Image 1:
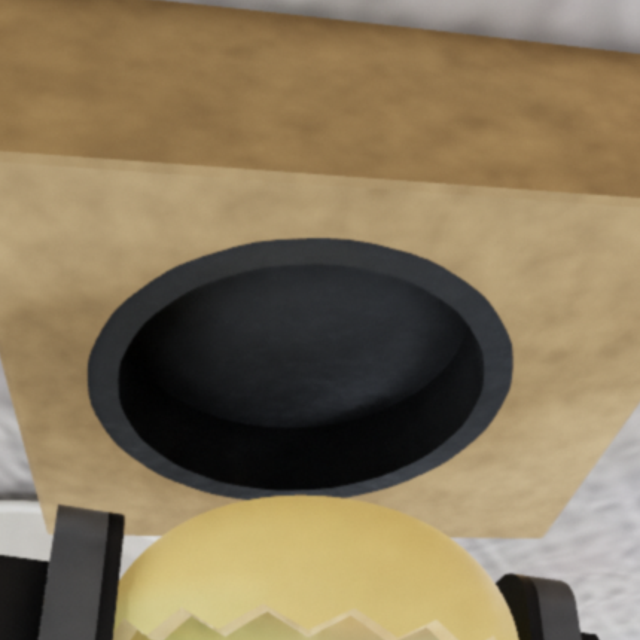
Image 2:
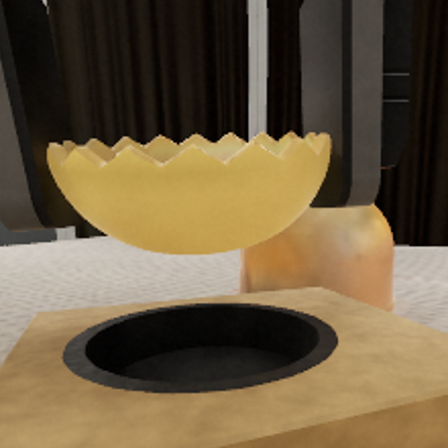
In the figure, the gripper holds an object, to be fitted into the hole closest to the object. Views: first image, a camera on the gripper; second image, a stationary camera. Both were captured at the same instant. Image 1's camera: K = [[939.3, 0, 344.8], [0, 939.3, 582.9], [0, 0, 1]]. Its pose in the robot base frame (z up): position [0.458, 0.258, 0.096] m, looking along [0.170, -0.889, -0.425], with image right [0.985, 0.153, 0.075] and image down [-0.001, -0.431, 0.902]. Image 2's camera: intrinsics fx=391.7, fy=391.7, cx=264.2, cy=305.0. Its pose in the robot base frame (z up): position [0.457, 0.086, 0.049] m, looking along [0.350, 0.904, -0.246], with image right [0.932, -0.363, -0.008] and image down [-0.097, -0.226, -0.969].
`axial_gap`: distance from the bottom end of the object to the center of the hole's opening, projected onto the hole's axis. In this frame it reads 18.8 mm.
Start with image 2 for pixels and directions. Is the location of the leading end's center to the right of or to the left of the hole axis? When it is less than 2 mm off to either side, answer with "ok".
ok

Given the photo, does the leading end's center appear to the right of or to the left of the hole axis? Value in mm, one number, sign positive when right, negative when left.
0

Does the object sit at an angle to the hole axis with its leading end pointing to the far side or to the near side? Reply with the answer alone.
far side

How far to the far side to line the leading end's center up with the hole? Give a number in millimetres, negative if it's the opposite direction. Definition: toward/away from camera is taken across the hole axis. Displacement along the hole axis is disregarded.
-1

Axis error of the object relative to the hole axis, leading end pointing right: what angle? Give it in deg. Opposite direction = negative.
3

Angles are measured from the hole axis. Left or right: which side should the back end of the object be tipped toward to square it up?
Right
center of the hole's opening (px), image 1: (303, 396)
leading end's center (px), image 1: (317, 524)
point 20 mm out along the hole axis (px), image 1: (312, 535)
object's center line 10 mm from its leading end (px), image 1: (313, 606)
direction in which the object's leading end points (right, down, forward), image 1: [0.04, -0.96, 0.28]
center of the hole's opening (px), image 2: (206, 333)
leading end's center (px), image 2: (204, 241)
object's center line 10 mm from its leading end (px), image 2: (199, 188)
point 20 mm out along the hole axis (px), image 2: (202, 234)
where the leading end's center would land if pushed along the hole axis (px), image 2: (208, 332)
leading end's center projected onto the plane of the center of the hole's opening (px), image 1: (308, 394)

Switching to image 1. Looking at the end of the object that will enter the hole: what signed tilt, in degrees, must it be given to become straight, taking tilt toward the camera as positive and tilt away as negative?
-9°

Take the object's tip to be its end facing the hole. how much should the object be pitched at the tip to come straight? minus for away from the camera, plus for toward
-9°
